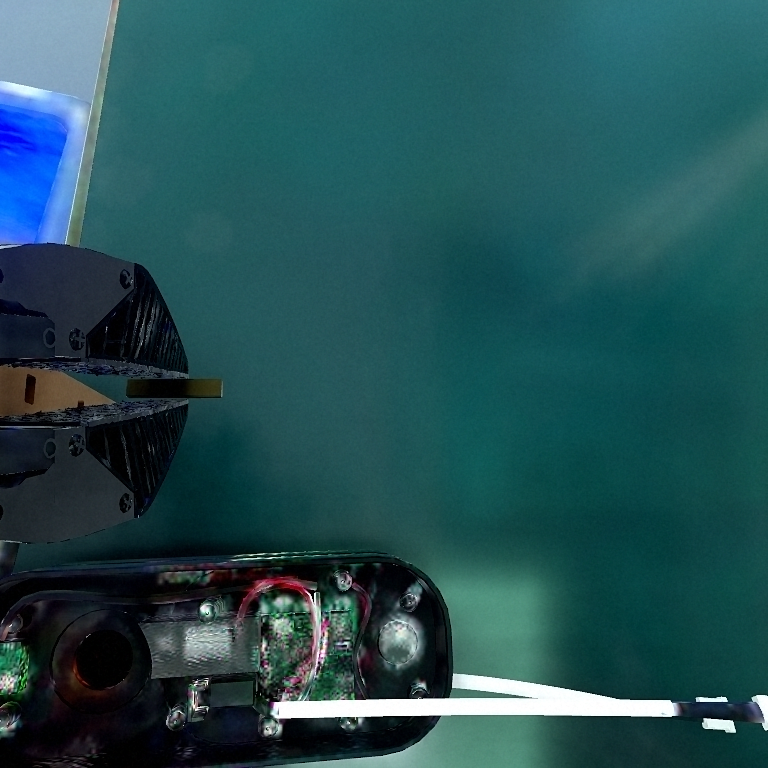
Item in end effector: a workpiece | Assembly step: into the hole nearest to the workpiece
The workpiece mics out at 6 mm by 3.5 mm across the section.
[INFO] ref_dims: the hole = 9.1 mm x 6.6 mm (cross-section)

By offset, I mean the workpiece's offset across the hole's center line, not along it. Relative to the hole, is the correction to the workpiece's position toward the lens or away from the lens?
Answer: Toward the lens
